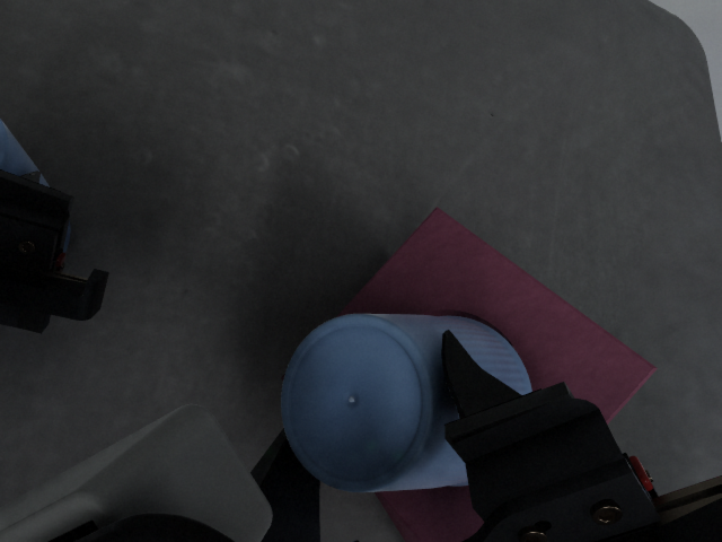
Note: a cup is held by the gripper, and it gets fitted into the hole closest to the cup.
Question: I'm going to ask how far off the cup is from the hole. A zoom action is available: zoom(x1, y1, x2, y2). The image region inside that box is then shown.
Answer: zoom(290, 242, 590, 542)
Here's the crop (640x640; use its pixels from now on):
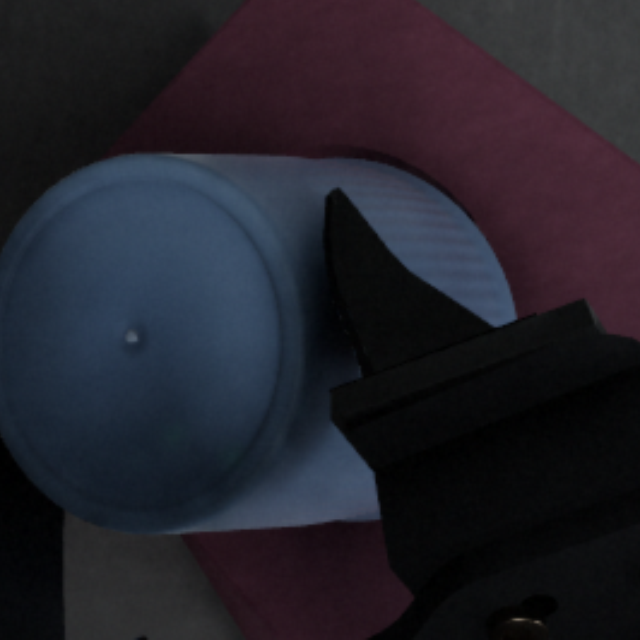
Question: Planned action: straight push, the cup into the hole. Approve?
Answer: No. Swing the cup's back end 7.8° right and 5.3° up in the image, pivoting on its leading end. Shift the cup 3.5 mm left and 5.6 mm up in the image. Then guide it straight in.
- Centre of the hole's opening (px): (326, 312)
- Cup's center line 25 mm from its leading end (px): (303, 333)
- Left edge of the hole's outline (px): (162, 318)
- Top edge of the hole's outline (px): (317, 145)
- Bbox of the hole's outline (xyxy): [162, 145, 507, 498]
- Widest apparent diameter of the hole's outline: 355 px
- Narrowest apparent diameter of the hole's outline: 343 px
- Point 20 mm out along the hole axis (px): (311, 302)
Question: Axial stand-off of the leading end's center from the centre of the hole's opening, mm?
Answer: Unclear when looking along the axis: about 0 to 21 mm. A look from the side would help.
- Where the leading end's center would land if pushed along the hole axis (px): (341, 334)
